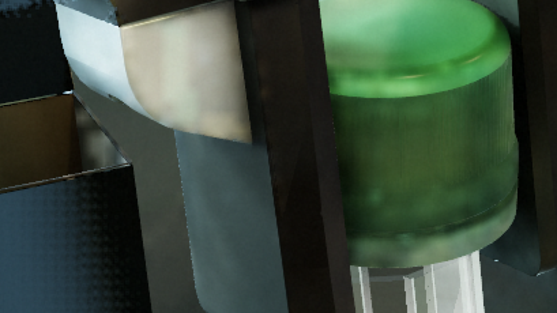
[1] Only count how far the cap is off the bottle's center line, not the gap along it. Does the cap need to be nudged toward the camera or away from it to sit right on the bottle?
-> Away from it
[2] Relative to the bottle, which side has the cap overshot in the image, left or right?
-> Right
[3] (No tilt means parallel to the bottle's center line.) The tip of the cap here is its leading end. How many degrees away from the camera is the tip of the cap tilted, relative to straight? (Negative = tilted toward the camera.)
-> 6.5°
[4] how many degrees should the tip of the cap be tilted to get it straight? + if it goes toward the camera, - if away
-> +6.5°
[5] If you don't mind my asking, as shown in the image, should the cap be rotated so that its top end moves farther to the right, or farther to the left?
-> Its top end should move 3.9° farther to the left.
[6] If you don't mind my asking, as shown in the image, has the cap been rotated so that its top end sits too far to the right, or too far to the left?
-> Its top end sits 3.9° too far to the right.
